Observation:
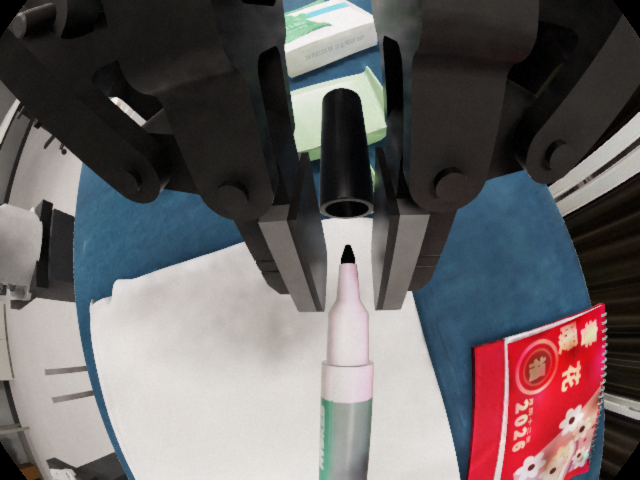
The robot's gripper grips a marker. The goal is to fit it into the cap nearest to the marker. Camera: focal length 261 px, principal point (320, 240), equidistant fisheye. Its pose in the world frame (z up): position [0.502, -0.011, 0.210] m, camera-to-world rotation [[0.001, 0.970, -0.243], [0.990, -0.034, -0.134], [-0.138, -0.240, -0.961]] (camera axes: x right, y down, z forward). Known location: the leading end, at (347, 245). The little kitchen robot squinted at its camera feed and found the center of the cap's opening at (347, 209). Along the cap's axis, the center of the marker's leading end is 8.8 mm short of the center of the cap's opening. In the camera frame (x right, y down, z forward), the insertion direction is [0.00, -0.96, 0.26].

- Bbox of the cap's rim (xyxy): [325, 201, 368, 217]
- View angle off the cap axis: 68.2°
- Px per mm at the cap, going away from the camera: 1.3
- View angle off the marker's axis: 74.7°
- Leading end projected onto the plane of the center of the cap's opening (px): (347, 217)
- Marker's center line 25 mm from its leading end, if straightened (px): (349, 330)

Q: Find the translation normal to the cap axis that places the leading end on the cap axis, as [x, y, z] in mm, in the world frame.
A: [-0.1, 0.2, 6.2]

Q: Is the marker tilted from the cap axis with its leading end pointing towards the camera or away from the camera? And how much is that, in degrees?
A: 1.3° away

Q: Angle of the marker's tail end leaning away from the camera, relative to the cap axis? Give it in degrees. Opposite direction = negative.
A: -1.3

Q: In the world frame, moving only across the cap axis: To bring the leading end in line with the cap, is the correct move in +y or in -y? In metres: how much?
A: 0.0002 m +y

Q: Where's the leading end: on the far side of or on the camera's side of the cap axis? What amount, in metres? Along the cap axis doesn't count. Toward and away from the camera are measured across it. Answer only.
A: 0.0062 m to the far side

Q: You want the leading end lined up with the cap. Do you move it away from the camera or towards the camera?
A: Towards

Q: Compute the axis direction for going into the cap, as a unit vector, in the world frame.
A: [-1.00, 0.00, -0.02]

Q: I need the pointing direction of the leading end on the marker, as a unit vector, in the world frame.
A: [-1.00, 0.01, -0.04]

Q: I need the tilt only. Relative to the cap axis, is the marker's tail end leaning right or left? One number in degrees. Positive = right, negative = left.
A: -0.7
